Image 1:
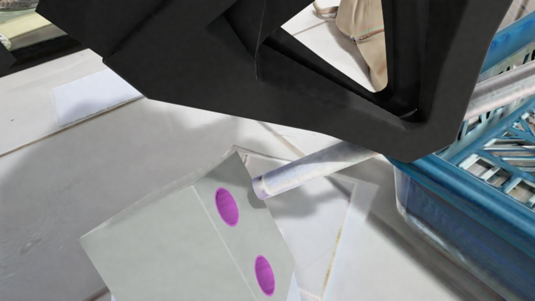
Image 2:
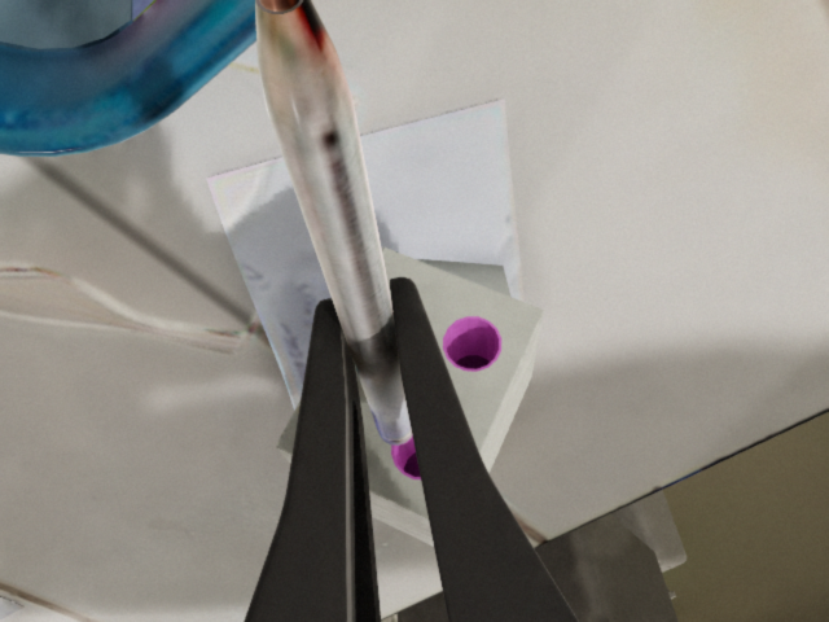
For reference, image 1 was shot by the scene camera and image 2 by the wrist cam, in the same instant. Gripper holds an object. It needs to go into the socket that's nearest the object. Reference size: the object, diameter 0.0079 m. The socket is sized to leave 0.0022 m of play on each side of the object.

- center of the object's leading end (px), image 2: (396, 427)
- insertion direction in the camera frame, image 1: [-0.86, 0.41, 0.30]
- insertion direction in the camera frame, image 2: [0.07, 0.39, 0.92]
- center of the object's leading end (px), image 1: (258, 188)
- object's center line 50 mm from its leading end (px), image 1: (407, 128)
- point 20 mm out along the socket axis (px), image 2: (415, 424)
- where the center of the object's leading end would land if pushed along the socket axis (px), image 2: (400, 440)
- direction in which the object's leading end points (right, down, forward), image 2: [0.06, 0.41, 0.91]
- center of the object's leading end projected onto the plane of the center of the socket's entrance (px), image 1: (232, 200)
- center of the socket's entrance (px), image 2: (422, 449)

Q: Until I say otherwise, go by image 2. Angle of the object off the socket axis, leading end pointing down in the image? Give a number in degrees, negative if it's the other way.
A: 1

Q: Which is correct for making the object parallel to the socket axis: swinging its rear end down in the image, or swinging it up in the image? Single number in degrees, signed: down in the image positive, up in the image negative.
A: 1

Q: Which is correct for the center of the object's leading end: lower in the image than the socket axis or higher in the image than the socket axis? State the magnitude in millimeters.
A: higher, 2.2 mm

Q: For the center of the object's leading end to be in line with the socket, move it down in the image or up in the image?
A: down
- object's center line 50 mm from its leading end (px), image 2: (371, 336)
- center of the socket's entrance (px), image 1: (227, 206)
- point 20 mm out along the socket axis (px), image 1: (280, 183)
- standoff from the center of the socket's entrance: 10.5 mm

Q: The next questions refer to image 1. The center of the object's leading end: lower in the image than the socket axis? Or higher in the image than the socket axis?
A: higher

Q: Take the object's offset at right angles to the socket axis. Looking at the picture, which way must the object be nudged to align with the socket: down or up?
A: Down

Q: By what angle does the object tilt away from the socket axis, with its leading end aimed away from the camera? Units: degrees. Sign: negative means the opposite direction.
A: 0
